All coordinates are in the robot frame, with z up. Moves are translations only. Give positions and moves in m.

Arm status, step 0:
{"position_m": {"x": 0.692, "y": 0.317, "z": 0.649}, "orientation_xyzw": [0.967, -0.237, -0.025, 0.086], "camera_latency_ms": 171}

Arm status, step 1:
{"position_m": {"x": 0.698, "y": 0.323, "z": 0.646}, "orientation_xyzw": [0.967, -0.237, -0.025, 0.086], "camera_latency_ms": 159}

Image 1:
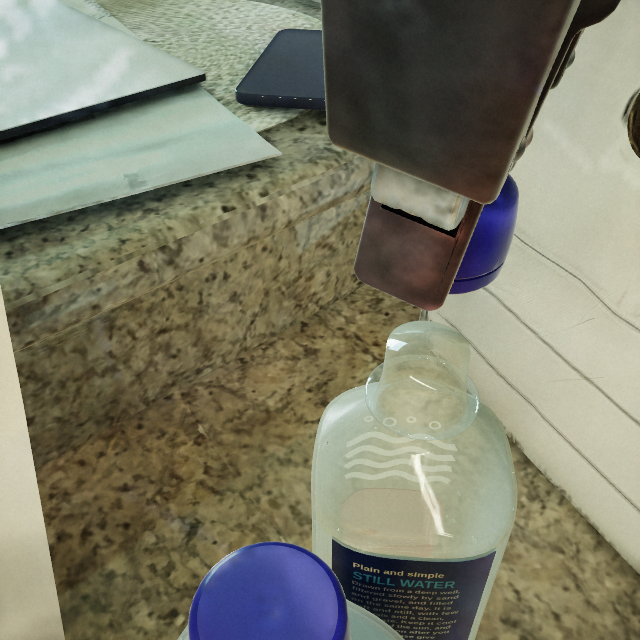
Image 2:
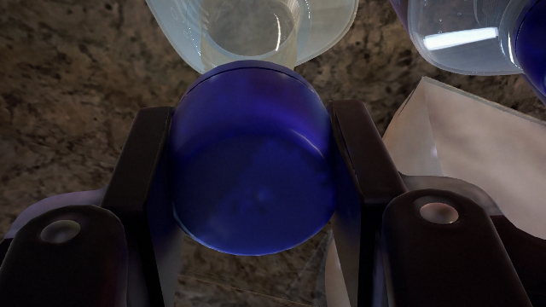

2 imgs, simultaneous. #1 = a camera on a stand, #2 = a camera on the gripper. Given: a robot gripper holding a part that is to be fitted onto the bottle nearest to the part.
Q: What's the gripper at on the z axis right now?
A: 0.646

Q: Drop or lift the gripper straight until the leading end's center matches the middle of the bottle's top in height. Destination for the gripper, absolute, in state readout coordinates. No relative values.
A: {"x": 0.698, "y": 0.323, "z": 0.616}

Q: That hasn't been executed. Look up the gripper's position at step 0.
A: {"x": 0.692, "y": 0.317, "z": 0.649}
